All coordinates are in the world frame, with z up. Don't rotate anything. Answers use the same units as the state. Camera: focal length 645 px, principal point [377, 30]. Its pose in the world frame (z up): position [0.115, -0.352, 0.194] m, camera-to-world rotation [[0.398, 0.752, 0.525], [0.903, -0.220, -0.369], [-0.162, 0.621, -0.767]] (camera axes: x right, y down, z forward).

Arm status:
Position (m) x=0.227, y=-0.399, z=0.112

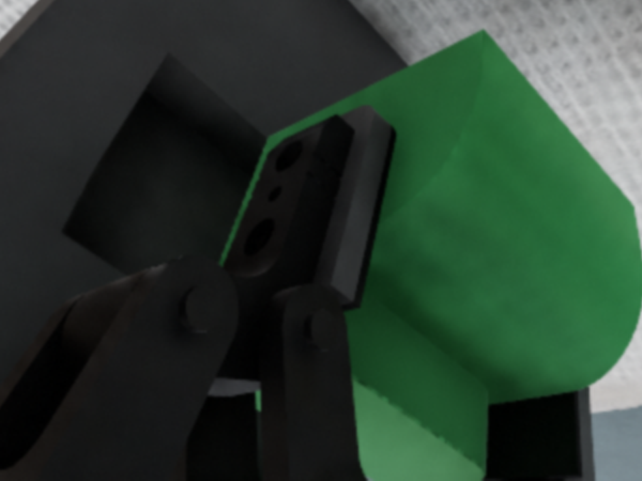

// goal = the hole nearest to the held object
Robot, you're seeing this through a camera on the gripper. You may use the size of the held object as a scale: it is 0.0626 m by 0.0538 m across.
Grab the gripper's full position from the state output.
x=0.227, y=-0.399, z=0.112

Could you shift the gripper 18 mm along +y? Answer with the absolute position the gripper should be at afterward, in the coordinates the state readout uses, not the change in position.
x=0.227, y=-0.381, z=0.112
